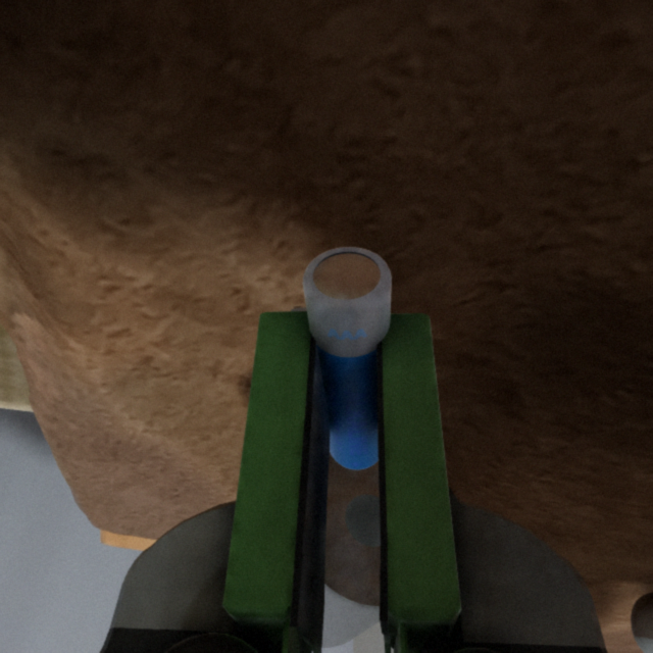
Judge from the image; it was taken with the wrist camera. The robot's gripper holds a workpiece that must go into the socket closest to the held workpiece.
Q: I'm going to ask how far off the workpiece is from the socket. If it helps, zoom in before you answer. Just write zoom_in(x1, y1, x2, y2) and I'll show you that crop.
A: zoom_in(220, 320, 510, 610)
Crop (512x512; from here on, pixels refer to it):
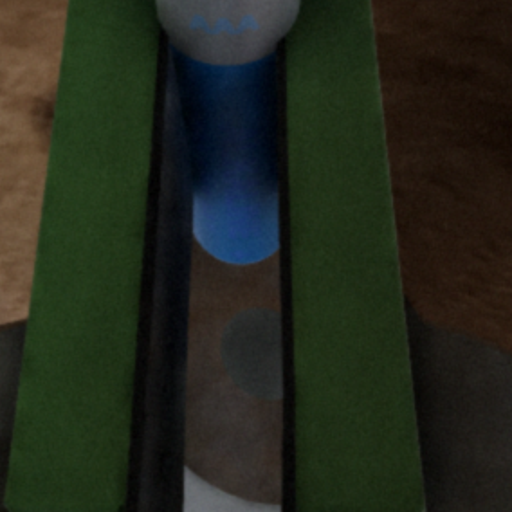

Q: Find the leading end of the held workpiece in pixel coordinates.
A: [241, 223]

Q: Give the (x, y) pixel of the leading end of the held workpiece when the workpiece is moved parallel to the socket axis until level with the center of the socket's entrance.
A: [189, 308]

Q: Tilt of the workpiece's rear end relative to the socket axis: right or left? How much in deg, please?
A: left, 18°

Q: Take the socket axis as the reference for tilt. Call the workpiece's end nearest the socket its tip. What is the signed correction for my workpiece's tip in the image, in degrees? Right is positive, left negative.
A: -18°

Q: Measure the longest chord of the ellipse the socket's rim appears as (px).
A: 97 px

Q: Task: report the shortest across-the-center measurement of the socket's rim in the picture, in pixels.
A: 83 px

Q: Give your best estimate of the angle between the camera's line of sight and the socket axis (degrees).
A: 27°

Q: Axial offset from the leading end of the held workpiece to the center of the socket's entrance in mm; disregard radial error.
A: 22.7 mm

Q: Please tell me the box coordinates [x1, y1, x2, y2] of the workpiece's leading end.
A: [192, 179, 290, 270]

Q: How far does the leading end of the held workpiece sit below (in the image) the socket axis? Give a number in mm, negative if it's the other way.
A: -4.5

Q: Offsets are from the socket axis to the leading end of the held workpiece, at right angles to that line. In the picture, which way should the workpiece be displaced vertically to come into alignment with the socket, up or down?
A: Down

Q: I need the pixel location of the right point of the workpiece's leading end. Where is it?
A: [290, 221]

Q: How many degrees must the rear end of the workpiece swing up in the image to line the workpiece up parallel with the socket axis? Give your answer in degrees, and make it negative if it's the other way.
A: 2

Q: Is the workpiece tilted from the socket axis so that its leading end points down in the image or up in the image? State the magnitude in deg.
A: up, 2°

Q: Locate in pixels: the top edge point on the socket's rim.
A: [262, 307]

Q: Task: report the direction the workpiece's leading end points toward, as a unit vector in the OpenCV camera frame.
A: [0.07, 0.63, 0.77]

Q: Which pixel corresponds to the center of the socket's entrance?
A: [264, 352]
